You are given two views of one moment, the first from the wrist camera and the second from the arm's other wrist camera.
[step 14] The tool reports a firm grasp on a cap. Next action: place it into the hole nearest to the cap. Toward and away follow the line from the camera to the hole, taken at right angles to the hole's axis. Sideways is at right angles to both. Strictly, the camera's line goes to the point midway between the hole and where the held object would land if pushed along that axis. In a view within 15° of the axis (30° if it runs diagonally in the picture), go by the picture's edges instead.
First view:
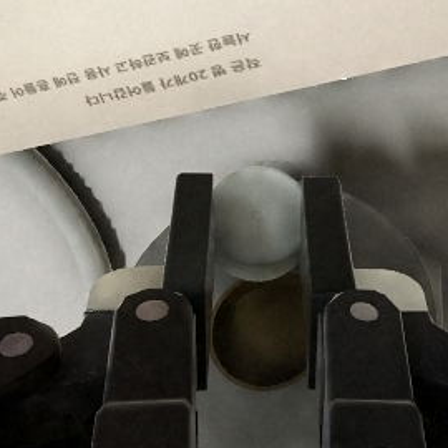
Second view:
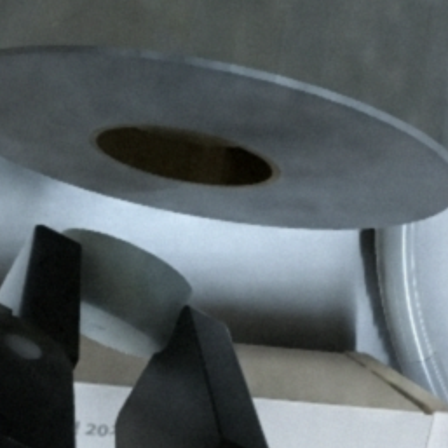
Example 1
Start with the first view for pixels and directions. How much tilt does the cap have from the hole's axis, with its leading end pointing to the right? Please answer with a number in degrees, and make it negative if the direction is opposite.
-9

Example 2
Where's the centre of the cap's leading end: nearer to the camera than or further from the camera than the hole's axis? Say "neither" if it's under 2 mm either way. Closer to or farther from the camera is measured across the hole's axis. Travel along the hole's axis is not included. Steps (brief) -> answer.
The first view: leading end at x=257, y=231, hole at x=267, y=328
The second view: leading end at x=124, y=265, hole at x=182, y=158
Let g be the gap along the axis, d the offset away from the first view's camera, and s the offset to the right in the first view
s ≈ 8.5 mm
In the first view it looks 17.9 mm out along the axis: 0.38 g + 0.92 d - 0.05 s = 17.9
In the second view it looks 17.5 mm out along the axis: 0.96 g + 0.27 d + 0.05 s = 17.5
Solving: g = 13.8 mm, d = 14.2 mm
Final answer: further

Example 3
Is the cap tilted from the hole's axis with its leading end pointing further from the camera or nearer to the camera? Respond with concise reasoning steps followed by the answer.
Leading end at x=257, y=231
10 mm back along its center line: x=258, y=214
If it were straight, that would be at x=246, y=210
The difference has a component of 8.3 px nearer to the camera
At about 4.36 px/mm, that's 8.3 / 4.36 = 1.9 mm
Its rear end leans asin(1.9 / 10) = 11° that way, so its leading end points further from the camera
Final answer: further

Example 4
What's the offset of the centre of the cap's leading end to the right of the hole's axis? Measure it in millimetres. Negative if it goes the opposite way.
+8.5
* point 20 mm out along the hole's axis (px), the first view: x=246, y=295
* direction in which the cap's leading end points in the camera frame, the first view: [-0.07, 0.44, 0.89]
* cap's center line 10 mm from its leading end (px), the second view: x=98, y=325
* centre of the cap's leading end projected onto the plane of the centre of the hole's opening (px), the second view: x=142, y=177
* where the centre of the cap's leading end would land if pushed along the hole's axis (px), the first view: x=271, y=257
